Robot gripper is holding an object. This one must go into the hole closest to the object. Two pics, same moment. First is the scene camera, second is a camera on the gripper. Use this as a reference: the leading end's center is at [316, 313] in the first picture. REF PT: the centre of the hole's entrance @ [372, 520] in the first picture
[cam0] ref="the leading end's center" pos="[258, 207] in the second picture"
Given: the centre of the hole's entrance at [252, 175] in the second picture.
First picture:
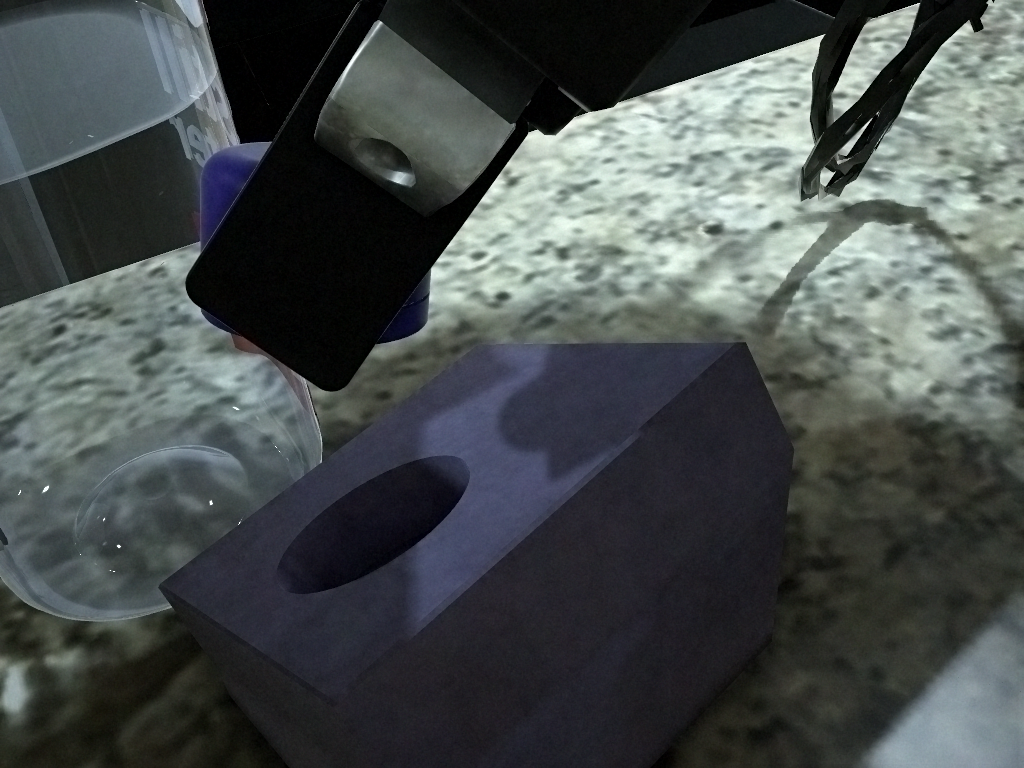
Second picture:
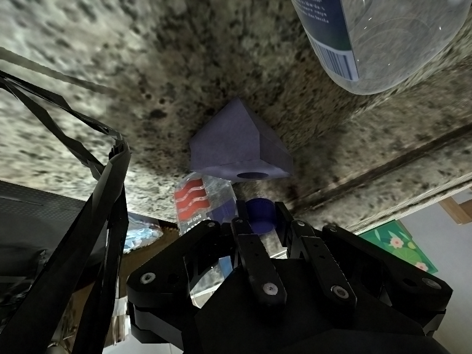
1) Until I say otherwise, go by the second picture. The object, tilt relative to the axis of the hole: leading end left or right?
Left

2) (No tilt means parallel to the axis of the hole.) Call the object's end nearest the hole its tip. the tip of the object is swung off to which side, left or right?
left

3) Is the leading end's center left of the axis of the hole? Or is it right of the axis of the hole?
Right

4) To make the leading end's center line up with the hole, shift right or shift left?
Left

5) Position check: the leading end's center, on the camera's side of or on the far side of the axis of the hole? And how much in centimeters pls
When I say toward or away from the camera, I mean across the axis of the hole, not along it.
Camera's side, 0.93 cm

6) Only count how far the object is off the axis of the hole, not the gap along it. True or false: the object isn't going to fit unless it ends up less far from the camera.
False

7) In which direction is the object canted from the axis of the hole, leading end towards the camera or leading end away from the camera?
Away

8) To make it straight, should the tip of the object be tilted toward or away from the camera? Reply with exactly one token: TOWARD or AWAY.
TOWARD

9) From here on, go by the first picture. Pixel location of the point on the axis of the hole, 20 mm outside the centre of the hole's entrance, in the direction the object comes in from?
[301, 407]

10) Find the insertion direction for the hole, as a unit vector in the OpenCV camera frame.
[0.45, 0.83, 0.32]

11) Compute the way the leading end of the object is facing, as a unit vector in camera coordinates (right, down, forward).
[-0.09, 0.94, 0.33]

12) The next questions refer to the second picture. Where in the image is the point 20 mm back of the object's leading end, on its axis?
[260, 227]

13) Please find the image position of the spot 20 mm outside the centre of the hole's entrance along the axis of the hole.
[252, 195]

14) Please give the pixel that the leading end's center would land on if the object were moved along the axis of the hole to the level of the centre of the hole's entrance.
[258, 173]

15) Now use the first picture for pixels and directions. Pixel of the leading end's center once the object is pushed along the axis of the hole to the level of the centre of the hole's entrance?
[431, 504]
